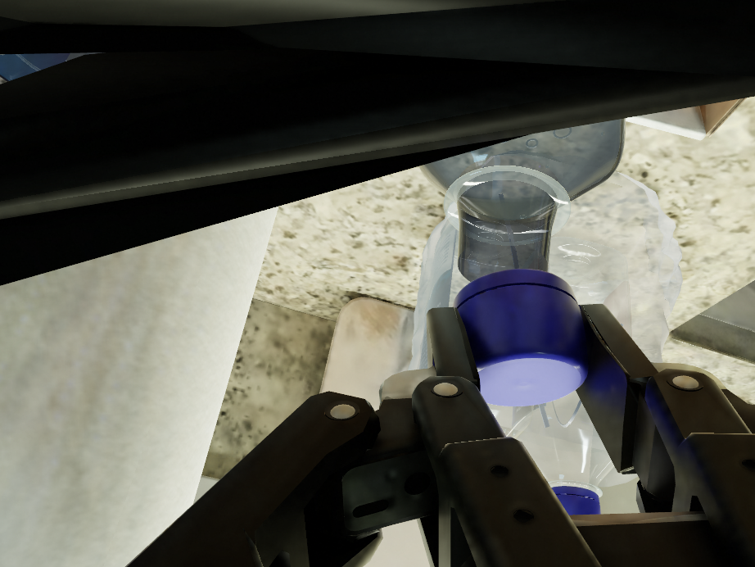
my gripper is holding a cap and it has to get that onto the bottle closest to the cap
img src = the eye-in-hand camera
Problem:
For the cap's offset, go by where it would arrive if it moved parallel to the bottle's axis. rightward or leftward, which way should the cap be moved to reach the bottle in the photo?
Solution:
leftward
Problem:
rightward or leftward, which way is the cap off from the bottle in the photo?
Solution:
rightward
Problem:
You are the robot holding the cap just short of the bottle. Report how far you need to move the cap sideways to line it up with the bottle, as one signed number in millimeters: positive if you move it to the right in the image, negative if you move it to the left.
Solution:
-2.9 mm
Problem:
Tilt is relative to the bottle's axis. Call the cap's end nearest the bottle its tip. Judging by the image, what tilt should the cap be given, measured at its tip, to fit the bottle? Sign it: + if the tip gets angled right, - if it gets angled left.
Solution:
9°
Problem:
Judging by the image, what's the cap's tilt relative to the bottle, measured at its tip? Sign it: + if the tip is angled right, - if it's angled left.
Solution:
-9°
